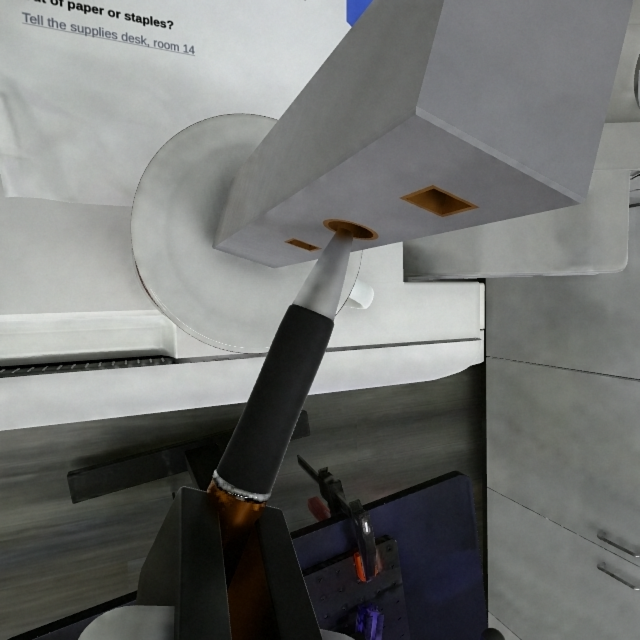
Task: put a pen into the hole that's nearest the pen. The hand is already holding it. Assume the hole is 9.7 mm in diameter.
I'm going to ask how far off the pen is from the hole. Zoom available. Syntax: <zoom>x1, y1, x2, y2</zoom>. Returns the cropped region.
<zoom>230, 180, 440, 390</zoom>
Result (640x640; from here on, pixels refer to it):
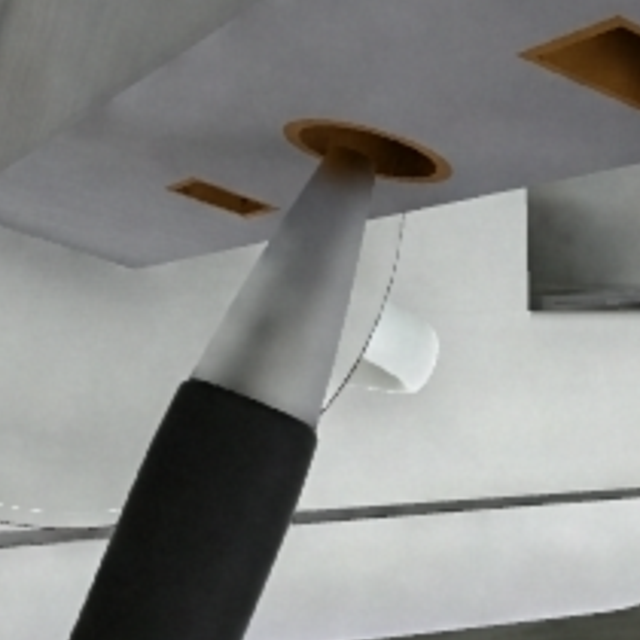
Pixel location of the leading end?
(353, 157)
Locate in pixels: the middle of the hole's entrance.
(367, 152)
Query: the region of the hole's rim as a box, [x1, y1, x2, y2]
[298, 125, 436, 177]
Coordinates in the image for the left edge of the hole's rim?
(297, 134)
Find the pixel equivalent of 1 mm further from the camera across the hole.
4.0
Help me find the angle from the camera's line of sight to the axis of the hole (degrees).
75 degrees
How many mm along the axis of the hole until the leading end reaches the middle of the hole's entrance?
0.5 mm
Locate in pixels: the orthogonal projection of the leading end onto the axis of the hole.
(365, 159)
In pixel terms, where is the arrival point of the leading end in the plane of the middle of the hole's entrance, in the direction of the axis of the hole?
(355, 150)
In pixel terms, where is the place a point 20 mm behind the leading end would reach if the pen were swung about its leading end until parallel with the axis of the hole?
(277, 441)
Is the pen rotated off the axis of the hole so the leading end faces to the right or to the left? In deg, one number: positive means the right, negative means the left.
7
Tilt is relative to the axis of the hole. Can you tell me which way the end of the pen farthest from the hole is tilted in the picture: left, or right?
Left
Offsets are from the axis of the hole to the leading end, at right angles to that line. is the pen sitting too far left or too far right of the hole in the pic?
too far left
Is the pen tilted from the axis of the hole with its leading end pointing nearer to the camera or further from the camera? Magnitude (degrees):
0 degrees
